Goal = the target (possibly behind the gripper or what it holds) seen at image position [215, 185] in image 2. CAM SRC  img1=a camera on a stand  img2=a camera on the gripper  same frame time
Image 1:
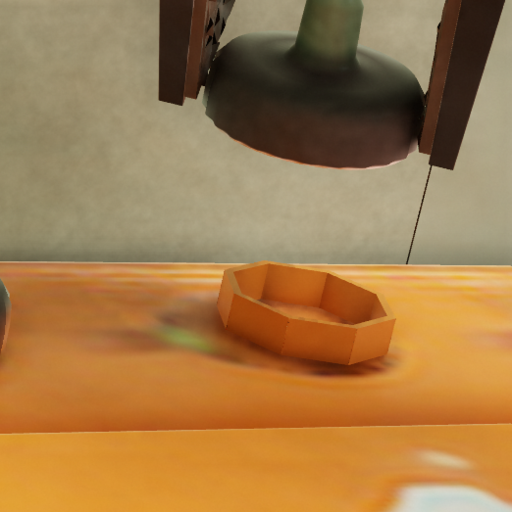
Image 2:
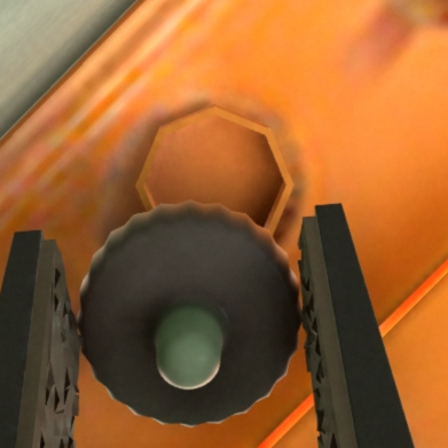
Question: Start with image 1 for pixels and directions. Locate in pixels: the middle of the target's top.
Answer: [309, 293]
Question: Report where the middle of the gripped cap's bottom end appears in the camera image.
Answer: [309, 126]
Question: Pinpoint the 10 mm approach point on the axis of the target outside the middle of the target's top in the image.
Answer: [322, 239]
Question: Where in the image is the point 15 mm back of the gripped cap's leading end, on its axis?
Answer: [327, 41]
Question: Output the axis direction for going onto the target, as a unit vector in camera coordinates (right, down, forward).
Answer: [-0.19, 0.92, 0.36]
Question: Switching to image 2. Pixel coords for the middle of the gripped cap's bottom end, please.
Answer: [190, 303]
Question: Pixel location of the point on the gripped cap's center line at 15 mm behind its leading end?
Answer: [189, 340]
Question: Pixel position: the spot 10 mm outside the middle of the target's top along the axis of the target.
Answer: [215, 193]
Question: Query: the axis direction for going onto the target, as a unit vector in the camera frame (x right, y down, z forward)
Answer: [-0.06, -0.09, 0.99]
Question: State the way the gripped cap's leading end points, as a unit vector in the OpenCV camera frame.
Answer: [-0.05, -0.19, 0.98]
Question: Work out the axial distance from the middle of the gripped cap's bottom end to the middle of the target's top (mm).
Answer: 32.4
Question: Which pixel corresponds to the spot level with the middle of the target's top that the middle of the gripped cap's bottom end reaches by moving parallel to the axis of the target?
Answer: [193, 259]
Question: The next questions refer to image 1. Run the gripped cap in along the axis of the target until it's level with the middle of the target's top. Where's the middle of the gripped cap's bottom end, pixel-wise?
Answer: [266, 309]
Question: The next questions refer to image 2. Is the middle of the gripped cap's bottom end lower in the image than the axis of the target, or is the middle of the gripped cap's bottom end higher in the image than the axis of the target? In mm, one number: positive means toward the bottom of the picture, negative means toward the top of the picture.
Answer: 14.5
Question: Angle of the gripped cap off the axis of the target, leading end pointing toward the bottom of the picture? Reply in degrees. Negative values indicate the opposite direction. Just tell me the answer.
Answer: -6
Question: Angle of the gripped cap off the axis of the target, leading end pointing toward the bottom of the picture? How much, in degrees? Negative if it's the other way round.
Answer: -6
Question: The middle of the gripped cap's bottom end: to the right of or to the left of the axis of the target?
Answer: left
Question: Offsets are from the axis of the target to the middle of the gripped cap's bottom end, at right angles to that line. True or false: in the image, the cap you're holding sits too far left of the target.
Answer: True
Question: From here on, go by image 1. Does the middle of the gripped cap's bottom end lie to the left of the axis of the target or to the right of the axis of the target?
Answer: left
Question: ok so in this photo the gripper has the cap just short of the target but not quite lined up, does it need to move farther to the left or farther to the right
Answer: farther to the right
